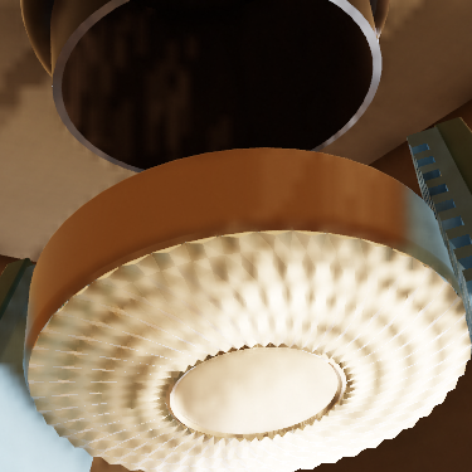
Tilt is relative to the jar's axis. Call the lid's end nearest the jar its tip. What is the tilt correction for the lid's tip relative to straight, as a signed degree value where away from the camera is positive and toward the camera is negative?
-15.9°
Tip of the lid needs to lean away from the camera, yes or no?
No
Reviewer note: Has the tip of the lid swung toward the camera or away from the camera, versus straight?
The tip has swung 15.9° away from the camera.
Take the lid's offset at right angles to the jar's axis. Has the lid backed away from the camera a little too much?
Yes
